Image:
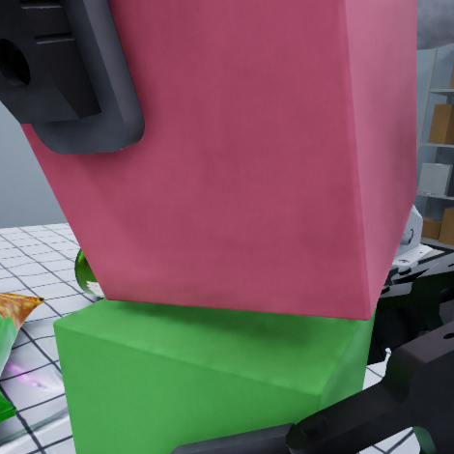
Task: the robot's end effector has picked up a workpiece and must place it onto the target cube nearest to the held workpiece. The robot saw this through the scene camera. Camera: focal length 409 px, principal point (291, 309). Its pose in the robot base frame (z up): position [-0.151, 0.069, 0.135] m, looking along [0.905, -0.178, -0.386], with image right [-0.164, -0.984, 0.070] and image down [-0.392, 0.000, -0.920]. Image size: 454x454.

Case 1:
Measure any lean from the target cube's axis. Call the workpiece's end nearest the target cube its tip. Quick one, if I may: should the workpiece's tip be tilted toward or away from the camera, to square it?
Toward
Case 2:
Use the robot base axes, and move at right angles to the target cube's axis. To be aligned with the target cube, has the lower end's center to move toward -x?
yes
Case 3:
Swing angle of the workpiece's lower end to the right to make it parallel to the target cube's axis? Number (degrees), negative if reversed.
-15
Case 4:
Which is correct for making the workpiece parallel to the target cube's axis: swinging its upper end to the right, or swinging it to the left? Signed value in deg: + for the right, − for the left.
+15
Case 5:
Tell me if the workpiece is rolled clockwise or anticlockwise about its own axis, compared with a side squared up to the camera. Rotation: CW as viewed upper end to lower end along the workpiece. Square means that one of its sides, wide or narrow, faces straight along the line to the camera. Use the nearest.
clockwise
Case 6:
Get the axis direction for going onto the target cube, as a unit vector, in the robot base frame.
[0.00, 0.00, -1.00]
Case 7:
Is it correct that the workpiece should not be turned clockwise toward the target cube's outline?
Yes
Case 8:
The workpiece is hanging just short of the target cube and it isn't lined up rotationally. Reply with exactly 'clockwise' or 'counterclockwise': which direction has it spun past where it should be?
clockwise
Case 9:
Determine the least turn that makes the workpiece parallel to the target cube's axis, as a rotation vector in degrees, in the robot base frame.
[16, 8, 0]
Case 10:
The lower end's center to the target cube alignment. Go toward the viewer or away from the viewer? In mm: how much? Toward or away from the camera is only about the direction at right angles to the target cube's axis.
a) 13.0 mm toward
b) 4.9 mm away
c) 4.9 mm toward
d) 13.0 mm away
c
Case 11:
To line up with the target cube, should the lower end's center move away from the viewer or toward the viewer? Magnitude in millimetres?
4.9 mm toward
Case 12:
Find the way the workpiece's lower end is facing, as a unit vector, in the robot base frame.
[0.14, -0.27, -0.95]
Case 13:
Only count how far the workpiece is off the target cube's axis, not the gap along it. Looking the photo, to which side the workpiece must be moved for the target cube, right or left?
Left
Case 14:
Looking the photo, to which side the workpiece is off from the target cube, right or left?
Right
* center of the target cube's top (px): (243, 299)
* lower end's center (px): (278, 243)
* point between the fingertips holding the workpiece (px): (201, 105)
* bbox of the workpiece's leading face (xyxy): [105, 194, 420, 324]
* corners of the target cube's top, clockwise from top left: (48, 320), (205, 254), (380, 285), (320, 393)
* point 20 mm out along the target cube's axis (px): (245, 232)
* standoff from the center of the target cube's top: 16.4 mm
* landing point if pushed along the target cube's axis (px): (275, 295)
